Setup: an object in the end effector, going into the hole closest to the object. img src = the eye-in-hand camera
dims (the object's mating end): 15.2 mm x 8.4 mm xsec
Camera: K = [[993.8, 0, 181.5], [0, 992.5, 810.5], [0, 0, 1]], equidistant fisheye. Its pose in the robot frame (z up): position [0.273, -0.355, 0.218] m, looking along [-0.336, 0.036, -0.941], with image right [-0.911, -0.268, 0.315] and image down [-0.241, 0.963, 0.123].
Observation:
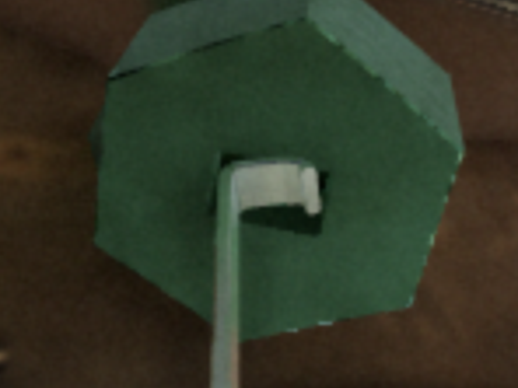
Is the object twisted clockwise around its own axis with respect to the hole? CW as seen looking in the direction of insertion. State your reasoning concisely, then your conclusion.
Across its leading end, its midline runs from (230, 183) to (306, 175)
Matched to the hole, that would run from (230, 173) to (305, 185)
So it's rolled about 17° counterclockwise
Answer: no

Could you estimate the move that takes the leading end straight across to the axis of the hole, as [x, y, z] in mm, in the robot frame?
[-1.6, 1.7, -2.7]

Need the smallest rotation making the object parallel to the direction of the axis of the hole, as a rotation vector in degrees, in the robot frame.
[-2, 3, -5]

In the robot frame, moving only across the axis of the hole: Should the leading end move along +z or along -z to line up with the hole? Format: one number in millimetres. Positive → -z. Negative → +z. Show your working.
Move right ≈ 0.6 mm, along [-0.95, -0.08, 0.30]
Move to the far side ≈ 3.5 mm, along [-0.30, 0.50, -0.82]
z: 0.6 × 0.3 + 3.5 × -0.82 = -2.7 mm
Answer: 2.7

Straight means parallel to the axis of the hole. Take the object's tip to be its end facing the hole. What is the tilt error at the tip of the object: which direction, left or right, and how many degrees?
Left, 6°

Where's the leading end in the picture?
(268, 179)

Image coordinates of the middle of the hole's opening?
(268, 194)

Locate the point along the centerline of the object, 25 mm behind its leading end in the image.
(272, 252)

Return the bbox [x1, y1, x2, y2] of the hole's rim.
[204, 150, 335, 237]

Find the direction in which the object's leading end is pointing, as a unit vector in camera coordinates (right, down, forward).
[0.04, -0.88, 0.47]

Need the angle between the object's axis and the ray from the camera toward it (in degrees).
26 degrees

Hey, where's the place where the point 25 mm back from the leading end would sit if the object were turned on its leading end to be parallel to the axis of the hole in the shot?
(253, 250)

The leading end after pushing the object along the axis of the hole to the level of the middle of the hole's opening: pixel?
(269, 175)
